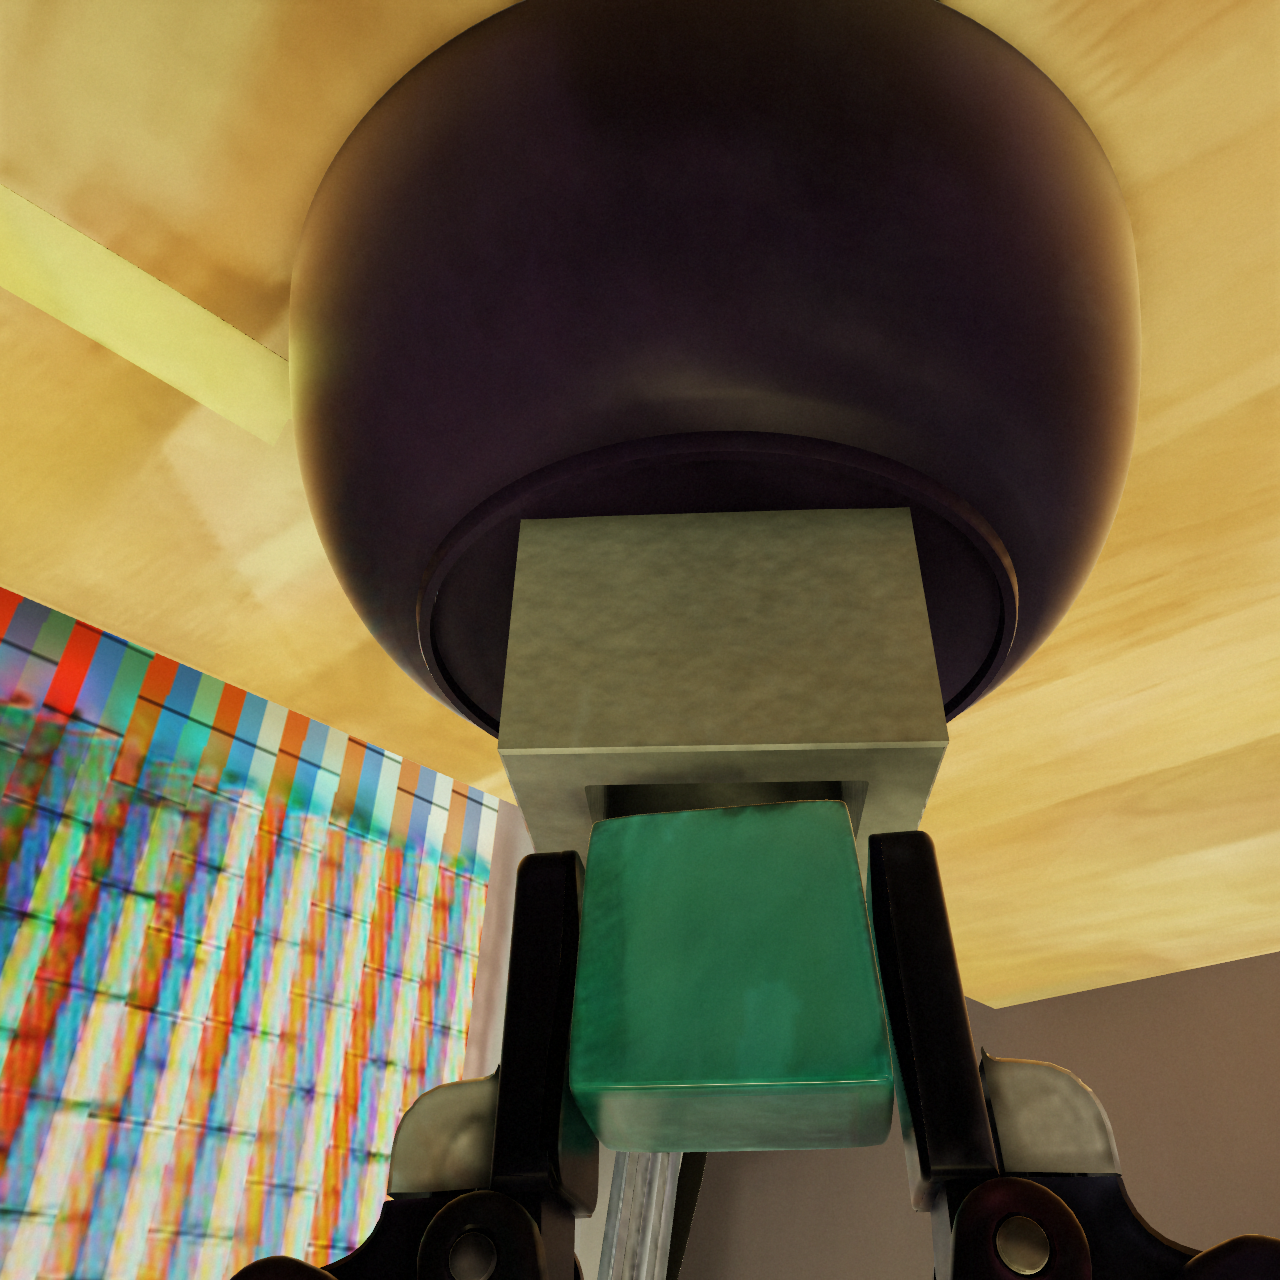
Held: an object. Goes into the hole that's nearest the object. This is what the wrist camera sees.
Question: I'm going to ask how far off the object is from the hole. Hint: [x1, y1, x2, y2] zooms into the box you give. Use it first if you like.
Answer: [290, 550, 1020, 1280]
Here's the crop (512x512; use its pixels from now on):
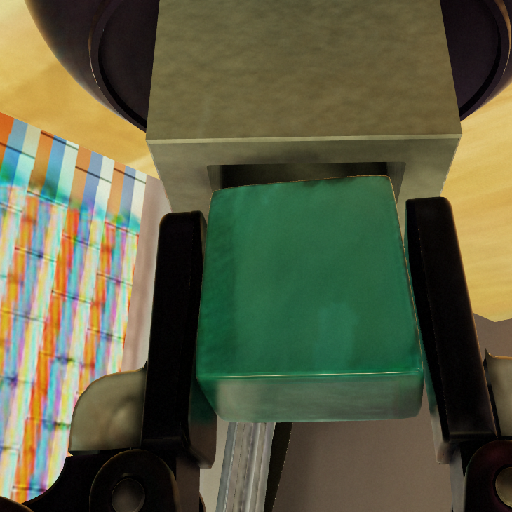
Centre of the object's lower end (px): (307, 212)
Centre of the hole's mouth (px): (305, 196)
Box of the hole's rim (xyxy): [204, 161, 407, 225]
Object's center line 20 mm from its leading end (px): (310, 317)
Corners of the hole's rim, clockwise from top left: (204, 164), (407, 161), (392, 223), (219, 225)
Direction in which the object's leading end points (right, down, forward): [0.02, -0.76, 0.65]
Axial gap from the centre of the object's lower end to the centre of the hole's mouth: 10.0 mm
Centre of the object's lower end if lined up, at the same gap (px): (306, 241)
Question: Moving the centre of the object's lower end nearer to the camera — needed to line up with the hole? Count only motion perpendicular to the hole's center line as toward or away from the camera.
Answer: No
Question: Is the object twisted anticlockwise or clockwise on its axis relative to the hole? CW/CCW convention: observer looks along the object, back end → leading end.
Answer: Anticlockwise
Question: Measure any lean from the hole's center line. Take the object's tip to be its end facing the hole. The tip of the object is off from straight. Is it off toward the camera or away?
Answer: away
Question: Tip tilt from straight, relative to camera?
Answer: 6.5° away from the camera.
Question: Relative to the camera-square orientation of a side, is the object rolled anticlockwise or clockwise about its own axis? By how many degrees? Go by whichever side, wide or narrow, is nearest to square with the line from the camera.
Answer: 4.5° anticlockwise
